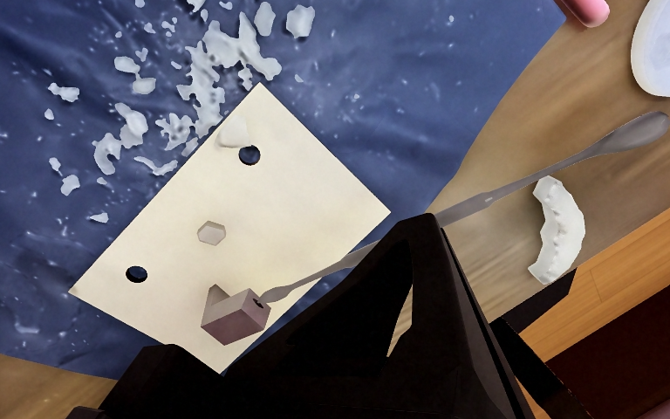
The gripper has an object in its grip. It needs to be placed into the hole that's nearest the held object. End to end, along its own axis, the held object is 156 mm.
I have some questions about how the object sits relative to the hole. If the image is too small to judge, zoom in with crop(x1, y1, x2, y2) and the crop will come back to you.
crop(200, 230, 310, 340)
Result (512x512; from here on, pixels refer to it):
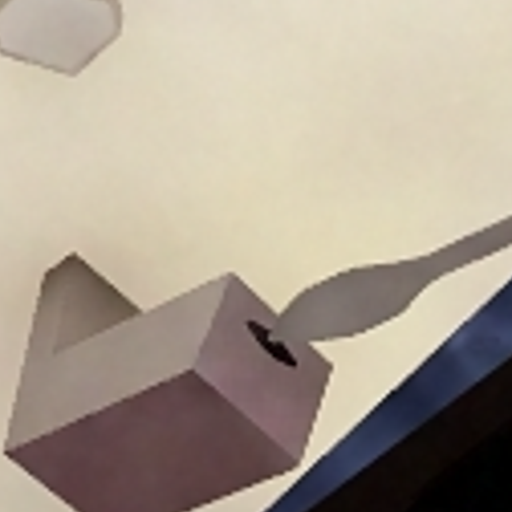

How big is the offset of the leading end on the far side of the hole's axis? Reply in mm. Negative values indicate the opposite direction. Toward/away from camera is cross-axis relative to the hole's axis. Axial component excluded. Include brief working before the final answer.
Leading end at (269, 340), hole at (271, 343)
Gap along the axis ≈ 8.0 mm
Pushed straight in, it lands at (211, 365)
Its miss has a component of 64.4 px toward the camera
Scale that way ≈ 6.87 px/mm
Offset = 64.4 / 6.87 = 9.4 mm
Answer: -9.4

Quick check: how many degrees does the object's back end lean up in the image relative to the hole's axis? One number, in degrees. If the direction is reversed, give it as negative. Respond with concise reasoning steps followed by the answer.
Leading end at (269, 340)
20 mm back along its center line: (423, 269)
If it were straight, that would be at (425, 270)
The difference has a component of 1.8 px up in the image
At about 10.95 px/mm, that's 1.8 / 10.95 = 0.2 mm
Its back end leans asin(0.2 / 20) = 1° that way, so its leading end points down in the image
Answer: 1

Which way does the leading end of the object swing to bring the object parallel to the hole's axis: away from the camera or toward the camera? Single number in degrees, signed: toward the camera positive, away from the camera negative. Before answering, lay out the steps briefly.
Leading end at (269, 340)
20 mm back along its center line: (423, 269)
If it were straight, that would be at (425, 270)
The difference has a component of 1.2 px toward the camera
At about 6.39 px/mm, that's 1.2 / 6.39 = 0.2 mm
Its back end leans asin(0.2 / 20) = 1° that way, so its leading end points away from the camera
Answer: 1

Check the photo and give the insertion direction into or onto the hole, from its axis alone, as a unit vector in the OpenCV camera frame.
[-0.81, 0.43, 0.40]

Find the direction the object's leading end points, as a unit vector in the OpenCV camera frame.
[-0.80, 0.43, 0.41]

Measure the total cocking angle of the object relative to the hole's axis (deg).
1°
